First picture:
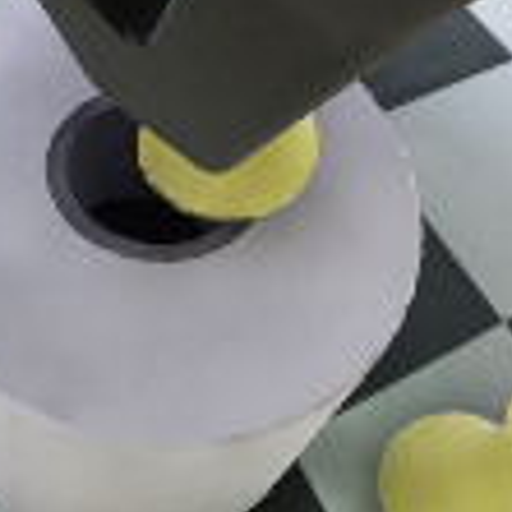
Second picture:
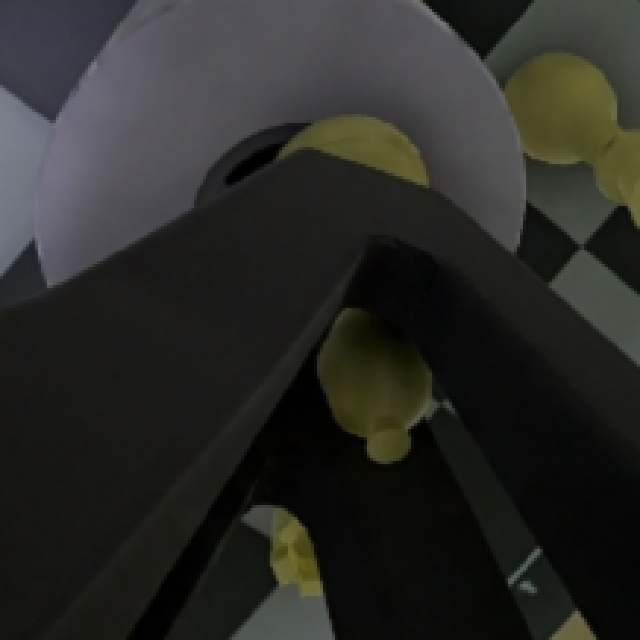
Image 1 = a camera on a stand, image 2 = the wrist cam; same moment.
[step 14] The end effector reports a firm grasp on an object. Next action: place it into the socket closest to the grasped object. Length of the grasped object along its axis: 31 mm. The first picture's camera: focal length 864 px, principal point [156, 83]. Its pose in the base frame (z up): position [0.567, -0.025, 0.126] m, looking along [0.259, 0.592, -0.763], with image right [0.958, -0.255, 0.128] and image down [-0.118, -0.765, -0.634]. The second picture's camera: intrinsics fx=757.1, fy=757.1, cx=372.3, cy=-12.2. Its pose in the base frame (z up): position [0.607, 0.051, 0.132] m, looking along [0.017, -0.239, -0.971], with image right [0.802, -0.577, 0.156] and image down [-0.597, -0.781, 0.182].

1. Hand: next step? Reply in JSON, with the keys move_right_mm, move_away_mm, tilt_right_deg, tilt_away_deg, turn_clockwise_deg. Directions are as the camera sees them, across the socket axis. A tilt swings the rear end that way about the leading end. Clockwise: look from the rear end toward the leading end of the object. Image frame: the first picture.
{"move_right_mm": -5.8, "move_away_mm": -3.1, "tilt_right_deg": 4, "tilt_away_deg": 5, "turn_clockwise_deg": 0}
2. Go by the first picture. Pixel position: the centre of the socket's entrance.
[158, 166]
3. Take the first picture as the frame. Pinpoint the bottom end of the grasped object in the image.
[225, 149]
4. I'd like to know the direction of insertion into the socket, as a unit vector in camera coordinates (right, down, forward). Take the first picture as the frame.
[-0.13, 0.63, 0.76]
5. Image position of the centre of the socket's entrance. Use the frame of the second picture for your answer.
[292, 216]
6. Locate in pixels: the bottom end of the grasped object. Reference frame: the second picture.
[344, 185]
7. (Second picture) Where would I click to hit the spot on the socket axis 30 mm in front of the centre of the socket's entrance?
[316, 428]
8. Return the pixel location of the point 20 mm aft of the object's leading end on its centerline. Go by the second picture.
[358, 320]
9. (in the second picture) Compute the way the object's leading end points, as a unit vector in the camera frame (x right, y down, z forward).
[-0.09, -0.28, 0.96]
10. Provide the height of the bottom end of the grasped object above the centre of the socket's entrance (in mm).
1.5
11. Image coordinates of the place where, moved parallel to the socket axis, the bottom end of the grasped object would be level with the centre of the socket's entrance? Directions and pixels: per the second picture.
[343, 179]
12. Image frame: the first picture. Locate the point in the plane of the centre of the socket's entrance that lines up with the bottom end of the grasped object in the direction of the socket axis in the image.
[222, 158]
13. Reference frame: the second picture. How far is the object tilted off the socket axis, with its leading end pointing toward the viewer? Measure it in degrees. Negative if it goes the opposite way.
4.8
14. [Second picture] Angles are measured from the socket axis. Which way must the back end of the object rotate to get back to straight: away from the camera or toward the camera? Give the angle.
Toward the camera, 4.8°
